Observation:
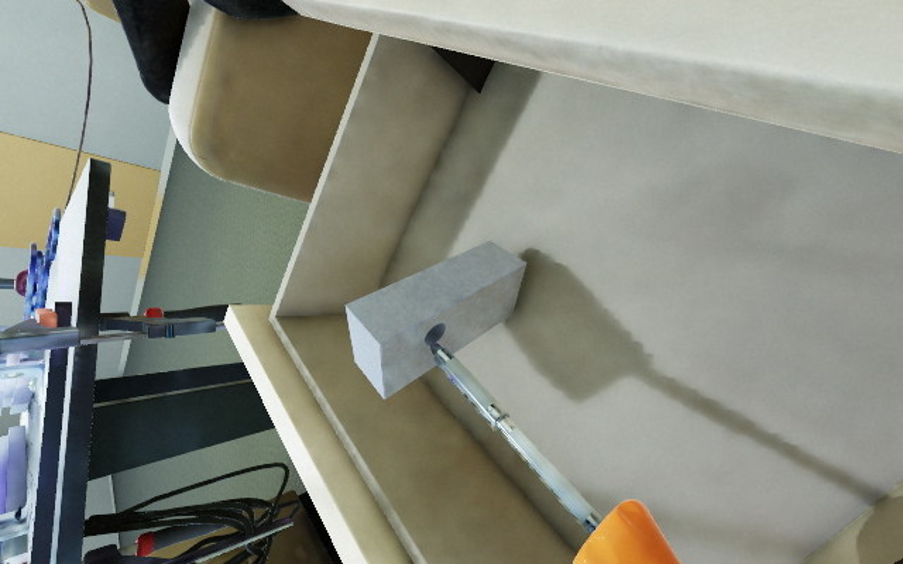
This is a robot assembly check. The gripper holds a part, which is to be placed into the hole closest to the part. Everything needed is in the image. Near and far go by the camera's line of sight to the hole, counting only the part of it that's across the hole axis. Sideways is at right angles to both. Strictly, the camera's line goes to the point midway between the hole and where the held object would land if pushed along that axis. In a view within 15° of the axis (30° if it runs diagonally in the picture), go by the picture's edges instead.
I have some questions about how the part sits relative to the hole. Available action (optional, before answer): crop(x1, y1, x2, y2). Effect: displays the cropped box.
crop(360, 260, 510, 410)
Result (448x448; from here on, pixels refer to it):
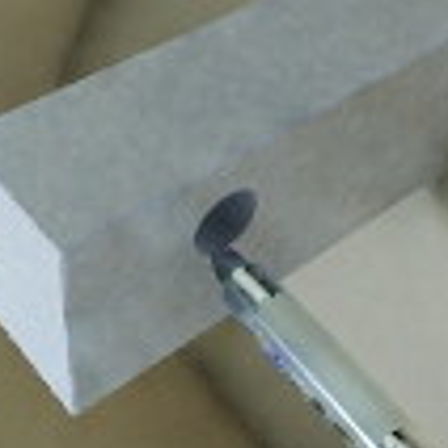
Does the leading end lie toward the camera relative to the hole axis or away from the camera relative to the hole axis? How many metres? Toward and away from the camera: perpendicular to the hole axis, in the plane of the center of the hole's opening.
toward, 0.0023 m
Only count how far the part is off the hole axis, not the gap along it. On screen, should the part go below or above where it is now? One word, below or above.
above
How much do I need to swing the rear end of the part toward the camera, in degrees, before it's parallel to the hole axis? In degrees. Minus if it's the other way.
-12
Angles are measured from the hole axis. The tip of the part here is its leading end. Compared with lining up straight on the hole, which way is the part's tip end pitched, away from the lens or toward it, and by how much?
Away from the lens, 12°
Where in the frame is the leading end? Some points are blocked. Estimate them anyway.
(211, 247)
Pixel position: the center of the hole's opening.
(226, 222)
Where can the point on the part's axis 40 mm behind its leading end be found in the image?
(346, 397)
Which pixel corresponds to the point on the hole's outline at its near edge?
(211, 208)
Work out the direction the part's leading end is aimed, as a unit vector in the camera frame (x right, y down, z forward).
[-0.55, -0.43, 0.72]
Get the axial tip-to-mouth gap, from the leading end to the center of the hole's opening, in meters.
0.0026 m
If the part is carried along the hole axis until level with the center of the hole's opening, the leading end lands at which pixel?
(202, 238)
